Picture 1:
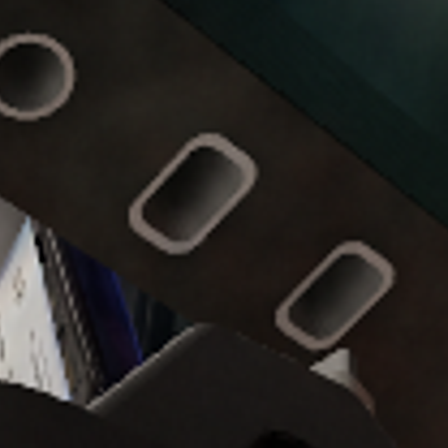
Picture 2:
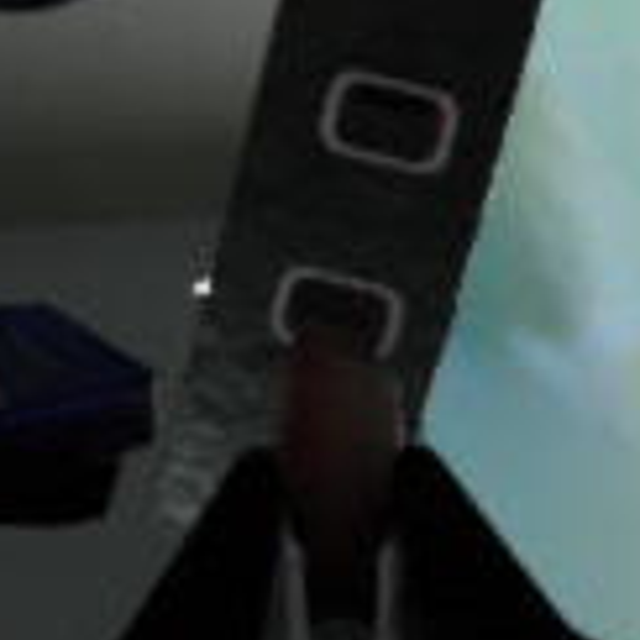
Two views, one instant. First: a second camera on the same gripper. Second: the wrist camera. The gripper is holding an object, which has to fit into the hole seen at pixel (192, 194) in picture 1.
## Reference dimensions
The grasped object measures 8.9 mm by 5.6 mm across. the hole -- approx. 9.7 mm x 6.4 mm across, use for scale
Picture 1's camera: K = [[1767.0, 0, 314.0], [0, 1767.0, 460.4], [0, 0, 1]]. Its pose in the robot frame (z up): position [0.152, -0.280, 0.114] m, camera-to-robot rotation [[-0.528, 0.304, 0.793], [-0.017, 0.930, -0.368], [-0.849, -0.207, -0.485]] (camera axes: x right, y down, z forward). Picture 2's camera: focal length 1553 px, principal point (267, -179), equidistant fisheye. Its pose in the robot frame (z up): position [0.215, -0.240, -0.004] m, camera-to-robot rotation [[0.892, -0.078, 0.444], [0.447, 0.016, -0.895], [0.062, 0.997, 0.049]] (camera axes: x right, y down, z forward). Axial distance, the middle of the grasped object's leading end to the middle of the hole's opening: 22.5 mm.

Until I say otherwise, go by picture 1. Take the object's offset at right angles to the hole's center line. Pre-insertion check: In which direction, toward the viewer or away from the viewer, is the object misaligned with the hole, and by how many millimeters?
Away from the viewer, 6.8 mm
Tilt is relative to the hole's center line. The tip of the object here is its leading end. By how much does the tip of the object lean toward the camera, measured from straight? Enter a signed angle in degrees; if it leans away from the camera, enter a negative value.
-10°
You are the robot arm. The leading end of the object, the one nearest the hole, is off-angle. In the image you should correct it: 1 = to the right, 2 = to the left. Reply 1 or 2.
2
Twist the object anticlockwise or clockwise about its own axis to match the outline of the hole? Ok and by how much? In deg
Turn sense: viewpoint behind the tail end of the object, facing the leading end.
10° anticlockwise
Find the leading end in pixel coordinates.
(319, 370)
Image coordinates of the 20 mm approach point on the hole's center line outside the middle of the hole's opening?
(246, 314)
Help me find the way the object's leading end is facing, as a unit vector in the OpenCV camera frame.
[0.01, -0.58, 0.82]
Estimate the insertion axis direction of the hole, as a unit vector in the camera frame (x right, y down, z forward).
[-0.28, -0.61, 0.74]
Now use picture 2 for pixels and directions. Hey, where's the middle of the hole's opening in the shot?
(336, 314)
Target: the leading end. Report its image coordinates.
(335, 330)
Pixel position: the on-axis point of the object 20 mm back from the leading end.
(339, 507)
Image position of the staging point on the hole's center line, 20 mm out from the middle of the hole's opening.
(317, 402)
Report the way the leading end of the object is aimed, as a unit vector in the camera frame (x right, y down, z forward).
[0.02, -0.34, 0.94]
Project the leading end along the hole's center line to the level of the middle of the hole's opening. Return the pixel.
(354, 240)
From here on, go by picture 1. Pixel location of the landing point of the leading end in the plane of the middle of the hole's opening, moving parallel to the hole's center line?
(253, 234)
